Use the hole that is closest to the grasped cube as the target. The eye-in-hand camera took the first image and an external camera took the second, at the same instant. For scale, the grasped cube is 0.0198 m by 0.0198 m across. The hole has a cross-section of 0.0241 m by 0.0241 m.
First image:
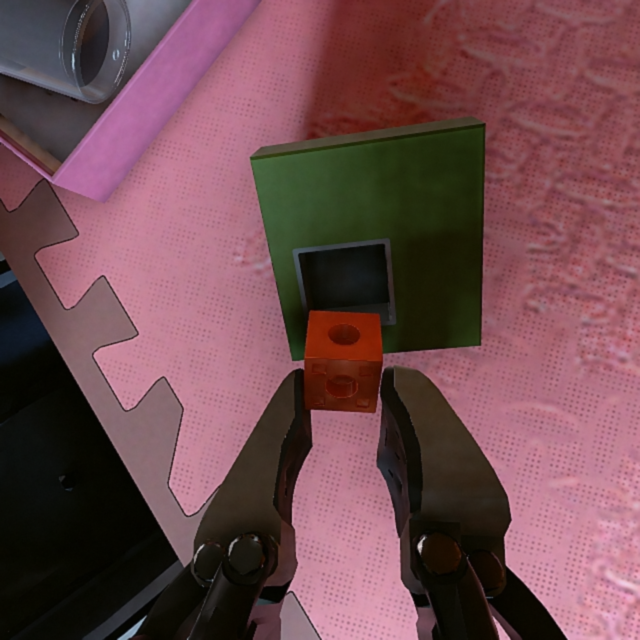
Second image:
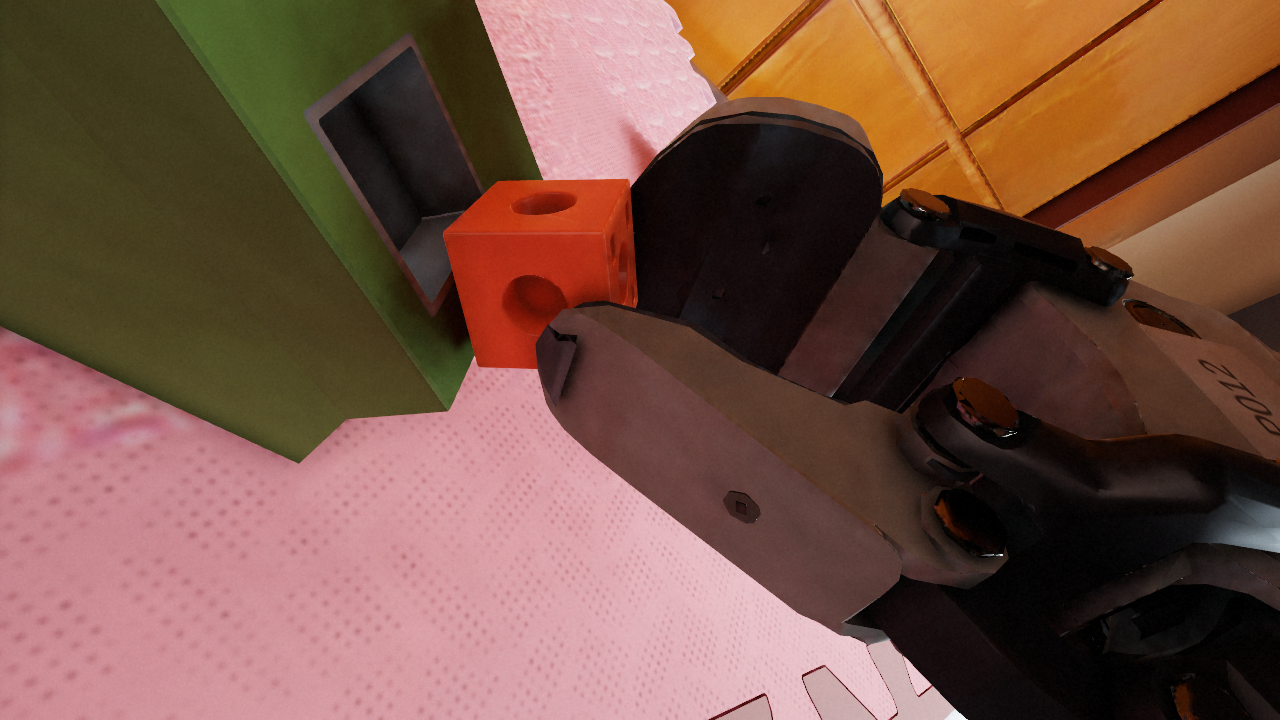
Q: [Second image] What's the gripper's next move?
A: Swing the grasped cube's rear end 8° toward the top of the picture and 4° to the near side, pivoting on its leading end. Turn it 10° counterclockwise, as seen from its rear end. Move the grasped cube 13.9 mm toward the top of the picture and 4.2 mm to the near side. Then push it straight in.

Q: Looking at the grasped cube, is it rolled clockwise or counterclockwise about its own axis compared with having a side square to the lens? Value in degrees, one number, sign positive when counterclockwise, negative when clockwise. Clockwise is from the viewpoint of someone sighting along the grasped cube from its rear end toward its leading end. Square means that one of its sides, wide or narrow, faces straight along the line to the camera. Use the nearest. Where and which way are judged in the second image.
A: 26

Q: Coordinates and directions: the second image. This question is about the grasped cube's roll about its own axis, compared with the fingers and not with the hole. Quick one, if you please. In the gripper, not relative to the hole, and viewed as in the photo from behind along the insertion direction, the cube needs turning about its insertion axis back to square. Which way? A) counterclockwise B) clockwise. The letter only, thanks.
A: A

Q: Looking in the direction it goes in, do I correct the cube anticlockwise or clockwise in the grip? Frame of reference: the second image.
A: anticlockwise
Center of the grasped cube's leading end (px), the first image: [342, 338]
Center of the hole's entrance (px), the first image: [346, 288]
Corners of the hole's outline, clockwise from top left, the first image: [297, 253], [384, 243], [391, 320], [311, 328]
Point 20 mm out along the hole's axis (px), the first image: [344, 322]
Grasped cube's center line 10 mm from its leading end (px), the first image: [342, 361]
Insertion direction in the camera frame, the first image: [0.07, -0.48, 0.87]
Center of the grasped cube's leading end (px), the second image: [487, 271]
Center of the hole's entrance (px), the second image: [421, 174]
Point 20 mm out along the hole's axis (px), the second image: [565, 146]
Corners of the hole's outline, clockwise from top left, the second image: [317, 120], [411, 44], [487, 208], [431, 304]
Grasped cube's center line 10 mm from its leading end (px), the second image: [555, 271]
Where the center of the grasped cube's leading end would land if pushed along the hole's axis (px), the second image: [463, 274]
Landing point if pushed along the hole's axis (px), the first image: [343, 331]
